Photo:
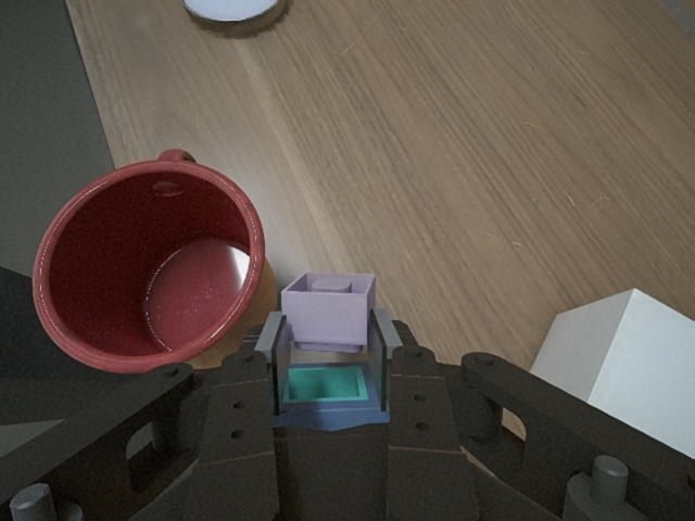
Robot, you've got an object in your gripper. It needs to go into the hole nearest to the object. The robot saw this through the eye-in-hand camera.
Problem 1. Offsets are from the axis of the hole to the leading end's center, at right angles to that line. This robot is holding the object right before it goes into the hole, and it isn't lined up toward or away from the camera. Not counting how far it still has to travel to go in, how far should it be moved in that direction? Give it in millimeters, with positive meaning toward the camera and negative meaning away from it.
-11.9 mm

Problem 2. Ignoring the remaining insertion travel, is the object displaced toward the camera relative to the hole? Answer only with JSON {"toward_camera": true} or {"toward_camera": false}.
{"toward_camera": true}

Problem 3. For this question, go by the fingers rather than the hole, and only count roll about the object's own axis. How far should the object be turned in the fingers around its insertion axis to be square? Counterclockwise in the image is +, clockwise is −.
13°

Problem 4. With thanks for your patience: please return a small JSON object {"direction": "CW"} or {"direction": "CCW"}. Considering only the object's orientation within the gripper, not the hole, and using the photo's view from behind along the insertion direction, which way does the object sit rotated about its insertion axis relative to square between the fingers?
{"direction": "CW"}

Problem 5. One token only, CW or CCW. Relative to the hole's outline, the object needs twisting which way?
CCW

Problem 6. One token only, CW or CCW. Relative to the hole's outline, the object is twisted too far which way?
CW

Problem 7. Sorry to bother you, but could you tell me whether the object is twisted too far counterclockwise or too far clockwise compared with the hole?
Clockwise

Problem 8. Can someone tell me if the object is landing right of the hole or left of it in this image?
It's landing right of it.

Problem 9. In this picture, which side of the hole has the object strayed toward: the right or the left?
It has strayed toward the right.

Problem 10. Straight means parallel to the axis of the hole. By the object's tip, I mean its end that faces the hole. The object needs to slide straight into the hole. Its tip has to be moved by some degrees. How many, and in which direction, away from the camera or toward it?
8 degrees, toward the camera.

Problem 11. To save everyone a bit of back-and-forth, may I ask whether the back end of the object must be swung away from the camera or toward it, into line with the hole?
Away

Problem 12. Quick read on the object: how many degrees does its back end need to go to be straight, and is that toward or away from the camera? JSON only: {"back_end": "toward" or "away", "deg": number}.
{"back_end": "away", "deg": 8}
